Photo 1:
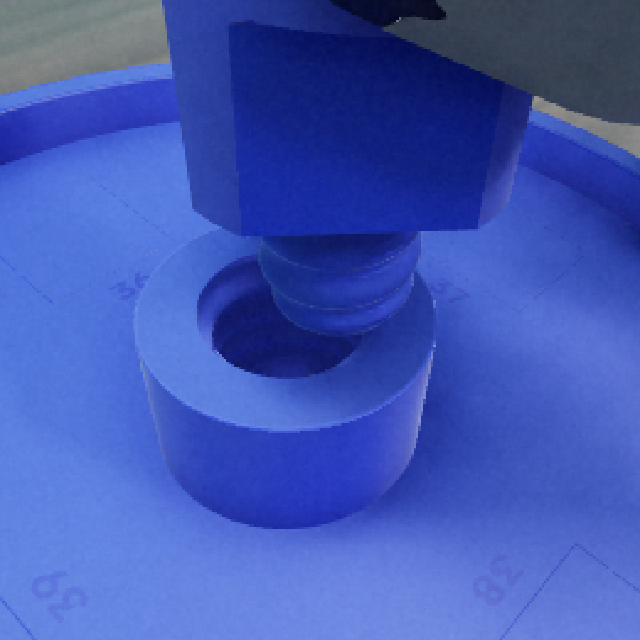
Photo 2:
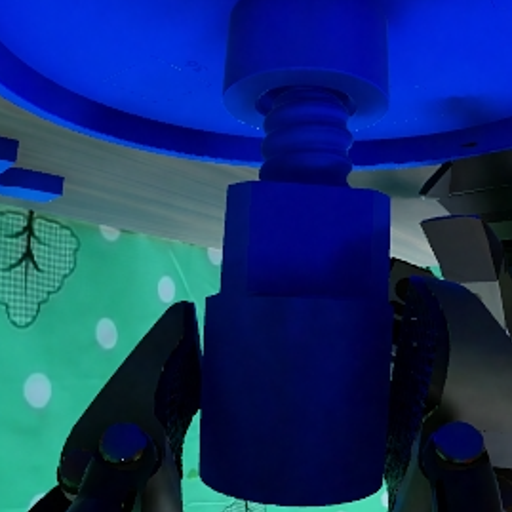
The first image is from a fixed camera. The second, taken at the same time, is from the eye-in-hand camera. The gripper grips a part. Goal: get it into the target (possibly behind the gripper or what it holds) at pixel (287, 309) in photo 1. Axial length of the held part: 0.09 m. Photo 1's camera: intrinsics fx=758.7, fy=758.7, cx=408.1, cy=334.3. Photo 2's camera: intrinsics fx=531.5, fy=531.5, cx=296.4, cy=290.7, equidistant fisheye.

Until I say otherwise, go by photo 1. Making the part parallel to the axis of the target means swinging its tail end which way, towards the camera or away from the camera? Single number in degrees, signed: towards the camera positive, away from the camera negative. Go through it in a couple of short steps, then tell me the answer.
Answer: Leading end at [335, 298]
30 mm back along its center line: [342, 113]
If it were straight, that would be at [344, 115]
The difference has a component of 1.8 px away from the camera
At about 4.57 px/mm, that's 1.8 / 4.57 = 0.4 mm
Its tail end leans asin(0.4 / 30) = 1° that way, so its leading end points towards the camera
=> 1

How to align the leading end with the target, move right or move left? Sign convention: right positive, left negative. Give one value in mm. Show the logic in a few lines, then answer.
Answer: Leading end at [335, 298], target at [287, 309]
Gap along the axis ≈ 1.7 mm
Pushed straight in, it lands at [335, 306]
Its miss has a component of 47.6 px right
Scale that way ≈ 6.88 px/mm
Offset = 47.6 / 6.88 = 6.9 mm
=> -6.9

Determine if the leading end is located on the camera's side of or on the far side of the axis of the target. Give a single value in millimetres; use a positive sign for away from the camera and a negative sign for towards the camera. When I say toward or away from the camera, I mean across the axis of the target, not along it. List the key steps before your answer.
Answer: Photo 1: leading end at [335, 298], target at [287, 309]
Photo 2: leading end at [308, 102], target at [306, 107]
Let g be the gap along the axis, d the offset away from photo 1's camera, and s the offset to the right in photo 1
s ≈ 6.9 mm
In photo 1 it looks 1.5 mm out along the axis: 0.7 g + 0.71 d - 0.03 s = 1.5
In photo 2 it looks -1.3 mm out along the axis: 0.91 g - 0.08 d - 0.4 s = -1.3
Solving: g = 1.7 mm, d = 0.8 mm
=> 0.8
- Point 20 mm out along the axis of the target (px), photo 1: [285, 198]
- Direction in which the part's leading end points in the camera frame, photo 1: [-0.09, 0.69, 0.72]
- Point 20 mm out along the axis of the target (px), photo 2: [304, 180]
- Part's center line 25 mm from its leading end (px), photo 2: [304, 199]
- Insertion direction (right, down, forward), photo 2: [0.03, -1.00, 0.07]
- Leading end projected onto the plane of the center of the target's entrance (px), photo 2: [308, 96]
